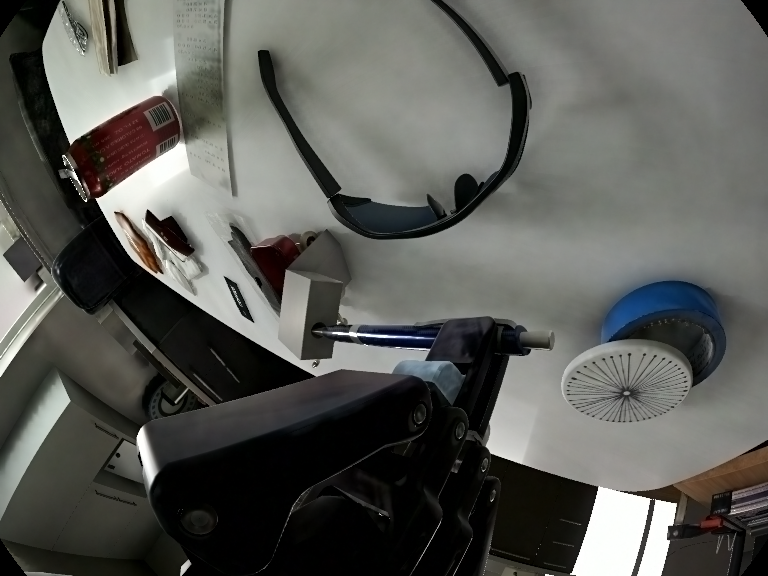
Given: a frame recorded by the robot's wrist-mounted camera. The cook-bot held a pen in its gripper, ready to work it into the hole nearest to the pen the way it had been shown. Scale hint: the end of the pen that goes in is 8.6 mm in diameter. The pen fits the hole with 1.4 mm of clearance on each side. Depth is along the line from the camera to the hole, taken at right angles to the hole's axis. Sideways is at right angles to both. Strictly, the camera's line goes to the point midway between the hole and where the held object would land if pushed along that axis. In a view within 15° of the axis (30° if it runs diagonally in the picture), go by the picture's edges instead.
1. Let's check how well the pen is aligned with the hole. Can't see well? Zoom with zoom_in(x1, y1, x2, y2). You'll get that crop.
zoom_in(270, 290, 370, 390)
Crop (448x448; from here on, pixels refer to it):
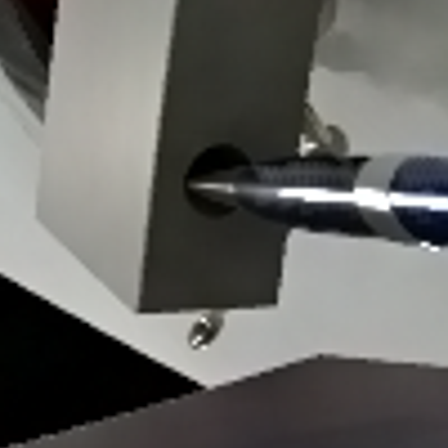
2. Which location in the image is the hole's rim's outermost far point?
(245, 199)
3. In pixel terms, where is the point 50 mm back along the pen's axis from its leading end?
(415, 199)
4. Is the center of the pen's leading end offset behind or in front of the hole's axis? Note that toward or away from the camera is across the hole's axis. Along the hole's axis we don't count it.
In front
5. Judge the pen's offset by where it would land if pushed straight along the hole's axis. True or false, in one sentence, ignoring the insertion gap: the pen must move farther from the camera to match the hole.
True, it must move farther from the camera.
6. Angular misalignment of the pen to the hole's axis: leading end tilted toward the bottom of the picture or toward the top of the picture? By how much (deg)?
Down, 15°
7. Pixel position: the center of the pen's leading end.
(192, 184)
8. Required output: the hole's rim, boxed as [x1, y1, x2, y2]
[184, 144, 253, 217]
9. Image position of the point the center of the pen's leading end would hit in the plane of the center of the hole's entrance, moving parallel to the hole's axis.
(186, 179)
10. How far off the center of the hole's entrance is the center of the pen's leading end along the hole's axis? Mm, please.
2.2 mm
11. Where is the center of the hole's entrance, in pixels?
(219, 181)
